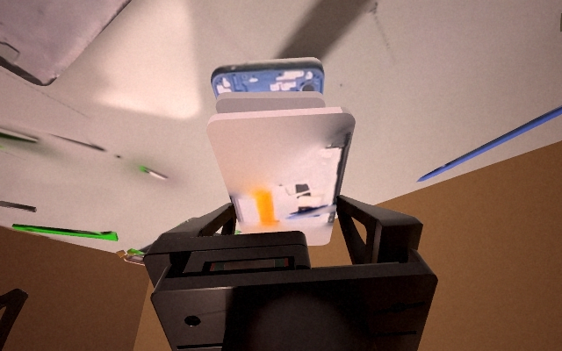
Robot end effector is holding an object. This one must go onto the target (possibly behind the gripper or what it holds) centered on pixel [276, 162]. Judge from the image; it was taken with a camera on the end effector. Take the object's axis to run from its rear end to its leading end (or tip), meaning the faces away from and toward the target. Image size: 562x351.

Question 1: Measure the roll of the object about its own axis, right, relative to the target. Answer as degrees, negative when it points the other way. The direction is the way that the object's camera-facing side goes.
0
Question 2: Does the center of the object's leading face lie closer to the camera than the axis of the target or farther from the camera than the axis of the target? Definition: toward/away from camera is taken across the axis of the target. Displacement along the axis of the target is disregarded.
closer
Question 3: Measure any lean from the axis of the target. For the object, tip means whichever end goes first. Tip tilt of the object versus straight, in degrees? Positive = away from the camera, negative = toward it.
+8°
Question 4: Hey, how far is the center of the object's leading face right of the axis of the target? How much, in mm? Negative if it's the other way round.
+5.2
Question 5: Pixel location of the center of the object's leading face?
[285, 195]
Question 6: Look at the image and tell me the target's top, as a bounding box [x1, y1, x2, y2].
[217, 97, 324, 202]
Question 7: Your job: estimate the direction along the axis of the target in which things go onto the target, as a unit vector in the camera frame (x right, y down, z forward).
[-0.05, -0.83, 0.56]
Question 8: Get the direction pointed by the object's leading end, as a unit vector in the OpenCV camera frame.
[-0.05, -0.74, 0.67]
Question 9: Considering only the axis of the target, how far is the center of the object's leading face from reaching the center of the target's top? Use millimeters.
41.7 mm
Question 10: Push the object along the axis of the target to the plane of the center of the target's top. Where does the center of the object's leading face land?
[282, 153]
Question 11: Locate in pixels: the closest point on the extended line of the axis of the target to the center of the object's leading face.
[278, 203]
